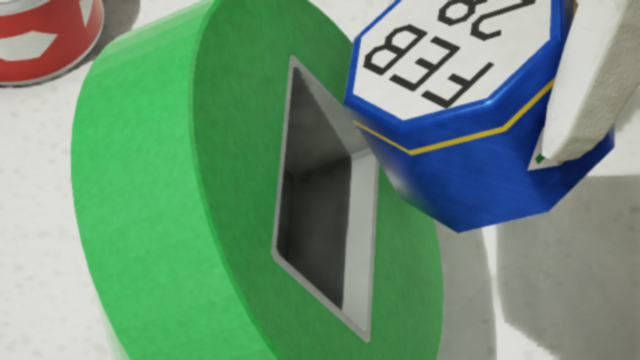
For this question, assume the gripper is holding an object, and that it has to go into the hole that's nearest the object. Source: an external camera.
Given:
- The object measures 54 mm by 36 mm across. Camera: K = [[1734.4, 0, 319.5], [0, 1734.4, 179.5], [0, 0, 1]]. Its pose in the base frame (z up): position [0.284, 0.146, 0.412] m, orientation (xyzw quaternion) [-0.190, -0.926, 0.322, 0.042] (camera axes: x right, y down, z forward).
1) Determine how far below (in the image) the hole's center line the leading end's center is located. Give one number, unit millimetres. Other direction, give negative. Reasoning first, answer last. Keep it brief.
Leading end at (377, 120), hole at (329, 196)
Gap along the axis ≈ 10.3 mm
Pushed straight in, it lands at (341, 134)
Its miss has a component of 54.9 px toward the top of the picture
Scale that way ≈ 4.17 px/mm
Offset = 54.9 / 4.17 = 13.2 mm
Final answer: -13.2

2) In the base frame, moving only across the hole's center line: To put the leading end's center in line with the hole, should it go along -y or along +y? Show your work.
Move toward the bottom of the picture ≈ 13.2 mm, along [-0.01, 0.80, -0.60]
Move to the far side ≈ -17.1 mm, along [-0.64, -0.47, -0.62]
y: 13.2 × 0.8 + -17.1 × -0.47 = 18.6 mm
Final answer: +y

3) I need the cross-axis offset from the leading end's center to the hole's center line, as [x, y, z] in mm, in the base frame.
[10.8, 18.6, 2.7]

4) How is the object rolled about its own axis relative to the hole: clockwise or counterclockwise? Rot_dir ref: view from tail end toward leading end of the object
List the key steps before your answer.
Across its leading end, its midline runs from (345, 68) to (407, 170)
Matched to the hole, that would run from (345, 75) to (407, 163)
So it's rolled about 7° clockwise
Final answer: Clockwise

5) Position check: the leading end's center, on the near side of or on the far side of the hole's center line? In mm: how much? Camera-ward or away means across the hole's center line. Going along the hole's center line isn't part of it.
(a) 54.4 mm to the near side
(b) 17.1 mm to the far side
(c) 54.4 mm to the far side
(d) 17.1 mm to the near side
b

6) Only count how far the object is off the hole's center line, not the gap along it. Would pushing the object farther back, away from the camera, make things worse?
Yes

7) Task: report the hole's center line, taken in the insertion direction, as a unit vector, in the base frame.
[0.77, -0.37, -0.51]

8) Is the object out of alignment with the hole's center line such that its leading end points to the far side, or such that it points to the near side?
Near side

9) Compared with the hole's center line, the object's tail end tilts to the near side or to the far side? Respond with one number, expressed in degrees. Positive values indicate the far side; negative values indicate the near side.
5

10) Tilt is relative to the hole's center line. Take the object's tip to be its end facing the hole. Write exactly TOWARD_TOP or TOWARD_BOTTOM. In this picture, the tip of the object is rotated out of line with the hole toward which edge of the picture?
TOWARD_TOP

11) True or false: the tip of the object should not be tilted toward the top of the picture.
True

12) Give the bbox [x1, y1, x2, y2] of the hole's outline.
[275, 63, 376, 333]

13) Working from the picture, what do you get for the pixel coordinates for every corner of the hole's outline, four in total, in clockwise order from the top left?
(293, 63), (376, 149), (366, 333), (275, 251)

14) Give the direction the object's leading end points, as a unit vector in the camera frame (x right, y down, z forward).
[-0.89, 0.23, 0.38]

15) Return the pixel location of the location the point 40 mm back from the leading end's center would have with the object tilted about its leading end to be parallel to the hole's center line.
(524, 66)

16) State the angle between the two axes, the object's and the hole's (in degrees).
7°
